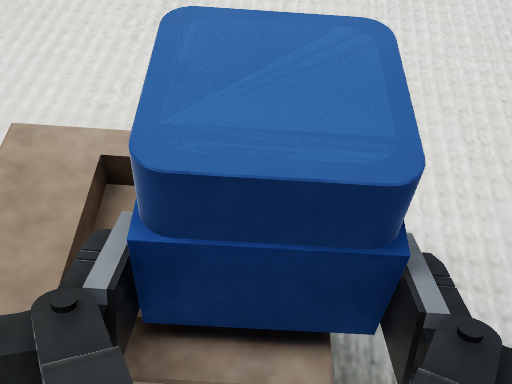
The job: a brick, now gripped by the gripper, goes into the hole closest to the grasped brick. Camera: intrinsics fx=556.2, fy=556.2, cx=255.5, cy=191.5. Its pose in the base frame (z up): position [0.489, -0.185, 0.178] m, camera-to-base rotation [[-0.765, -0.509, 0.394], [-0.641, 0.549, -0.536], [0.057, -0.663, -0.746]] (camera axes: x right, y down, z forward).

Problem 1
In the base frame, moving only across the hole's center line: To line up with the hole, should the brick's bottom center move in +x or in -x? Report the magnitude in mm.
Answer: +x, 25.2 mm
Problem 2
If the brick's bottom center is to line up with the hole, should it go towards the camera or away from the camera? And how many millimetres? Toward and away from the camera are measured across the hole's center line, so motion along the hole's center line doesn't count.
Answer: away, 8.1 mm
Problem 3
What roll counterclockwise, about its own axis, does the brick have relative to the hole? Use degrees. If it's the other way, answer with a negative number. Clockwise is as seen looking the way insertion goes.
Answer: 0
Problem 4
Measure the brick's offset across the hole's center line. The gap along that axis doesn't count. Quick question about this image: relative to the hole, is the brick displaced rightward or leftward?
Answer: It's displaced rightward.
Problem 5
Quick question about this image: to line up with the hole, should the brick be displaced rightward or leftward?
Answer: It should be displaced leftward.
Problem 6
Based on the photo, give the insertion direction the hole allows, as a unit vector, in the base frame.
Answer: [0.00, 0.00, -1.00]
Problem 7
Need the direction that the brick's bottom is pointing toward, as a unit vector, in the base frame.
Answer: [0.00, 0.00, -1.00]
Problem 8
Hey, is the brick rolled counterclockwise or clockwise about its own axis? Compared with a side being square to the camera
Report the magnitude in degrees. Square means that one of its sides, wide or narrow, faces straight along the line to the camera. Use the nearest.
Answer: counterclockwise, 4°
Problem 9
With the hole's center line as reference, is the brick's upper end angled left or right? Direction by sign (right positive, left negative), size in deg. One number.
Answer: 0
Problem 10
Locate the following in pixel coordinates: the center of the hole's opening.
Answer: [177, 229]
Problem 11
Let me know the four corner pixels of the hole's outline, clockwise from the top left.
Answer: [100, 154], [276, 166], [274, 324], [50, 311]
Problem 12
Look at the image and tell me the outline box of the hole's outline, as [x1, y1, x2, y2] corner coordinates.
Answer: [50, 154, 276, 324]
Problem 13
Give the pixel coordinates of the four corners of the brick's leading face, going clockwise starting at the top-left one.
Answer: [172, 156], [355, 168], [375, 335], [142, 322]
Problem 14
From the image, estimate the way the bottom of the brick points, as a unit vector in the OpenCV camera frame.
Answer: [-0.06, 0.66, 0.75]
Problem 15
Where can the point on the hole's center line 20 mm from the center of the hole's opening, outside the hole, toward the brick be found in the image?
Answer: [174, 188]
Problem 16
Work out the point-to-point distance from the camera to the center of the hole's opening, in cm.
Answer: 18.2 cm
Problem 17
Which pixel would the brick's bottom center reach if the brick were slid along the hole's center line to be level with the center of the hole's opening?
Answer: [260, 250]
